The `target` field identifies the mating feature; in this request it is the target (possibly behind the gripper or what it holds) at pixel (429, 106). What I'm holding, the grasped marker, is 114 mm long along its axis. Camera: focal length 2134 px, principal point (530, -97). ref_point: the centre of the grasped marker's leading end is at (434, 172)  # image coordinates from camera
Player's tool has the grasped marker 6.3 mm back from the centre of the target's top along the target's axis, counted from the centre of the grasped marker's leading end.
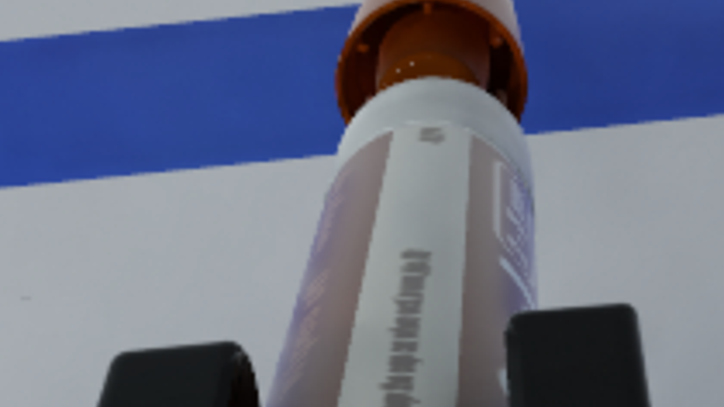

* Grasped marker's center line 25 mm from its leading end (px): (424, 257)
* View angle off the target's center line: 22 degrees
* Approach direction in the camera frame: [0.00, -0.28, 0.96]
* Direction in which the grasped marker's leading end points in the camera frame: [-0.02, -0.14, 0.99]
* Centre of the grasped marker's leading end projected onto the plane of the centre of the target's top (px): (437, 145)
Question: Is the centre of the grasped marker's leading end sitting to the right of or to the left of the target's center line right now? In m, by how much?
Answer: Right, 0.001 m
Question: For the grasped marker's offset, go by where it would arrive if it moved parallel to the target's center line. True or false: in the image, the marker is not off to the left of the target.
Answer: True
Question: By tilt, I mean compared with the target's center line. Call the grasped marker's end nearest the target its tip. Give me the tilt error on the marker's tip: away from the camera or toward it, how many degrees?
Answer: Away from the camera, 8°
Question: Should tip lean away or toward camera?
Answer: toward
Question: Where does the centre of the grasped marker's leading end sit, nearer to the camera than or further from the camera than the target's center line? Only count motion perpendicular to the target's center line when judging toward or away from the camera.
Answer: Further
